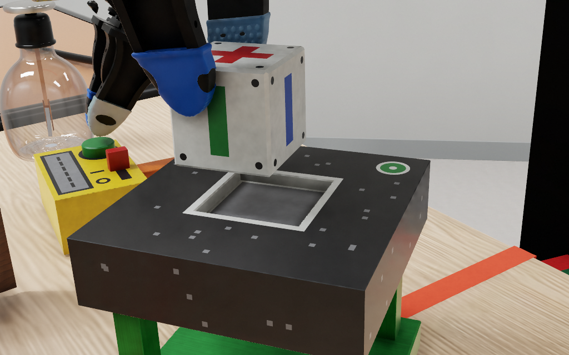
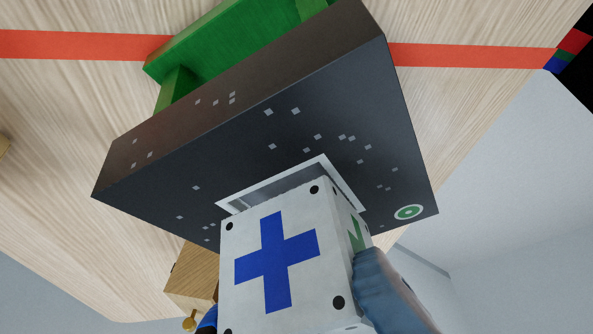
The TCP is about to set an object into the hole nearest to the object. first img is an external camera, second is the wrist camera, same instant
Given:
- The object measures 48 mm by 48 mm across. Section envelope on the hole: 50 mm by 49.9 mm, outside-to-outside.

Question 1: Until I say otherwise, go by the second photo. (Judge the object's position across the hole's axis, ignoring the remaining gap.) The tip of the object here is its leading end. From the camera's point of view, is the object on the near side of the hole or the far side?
The near side.
